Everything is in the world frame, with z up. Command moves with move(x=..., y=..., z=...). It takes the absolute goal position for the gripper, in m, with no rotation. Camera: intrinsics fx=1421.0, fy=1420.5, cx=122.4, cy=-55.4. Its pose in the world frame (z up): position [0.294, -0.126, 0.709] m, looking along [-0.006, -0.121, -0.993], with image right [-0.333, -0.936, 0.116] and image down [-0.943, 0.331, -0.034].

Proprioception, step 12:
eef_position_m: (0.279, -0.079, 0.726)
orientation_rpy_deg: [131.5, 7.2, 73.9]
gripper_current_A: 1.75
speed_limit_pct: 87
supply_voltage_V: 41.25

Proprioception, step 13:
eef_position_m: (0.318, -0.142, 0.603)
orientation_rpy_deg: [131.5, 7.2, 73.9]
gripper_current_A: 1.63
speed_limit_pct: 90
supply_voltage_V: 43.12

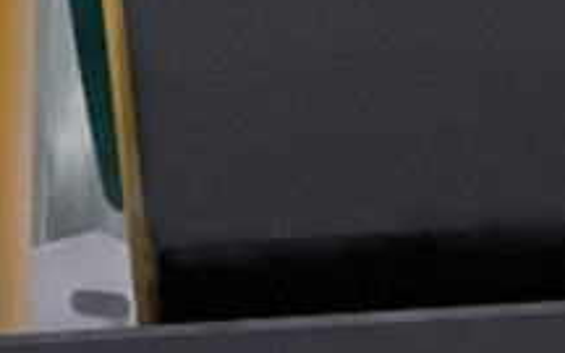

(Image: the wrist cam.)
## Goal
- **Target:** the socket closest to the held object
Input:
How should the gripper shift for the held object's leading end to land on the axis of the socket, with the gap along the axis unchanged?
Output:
move(x=0.318, y=-0.142, z=0.603)
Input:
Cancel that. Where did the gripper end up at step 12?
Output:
(0.279, -0.079, 0.726)
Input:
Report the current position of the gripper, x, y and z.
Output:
(0.318, -0.142, 0.603)
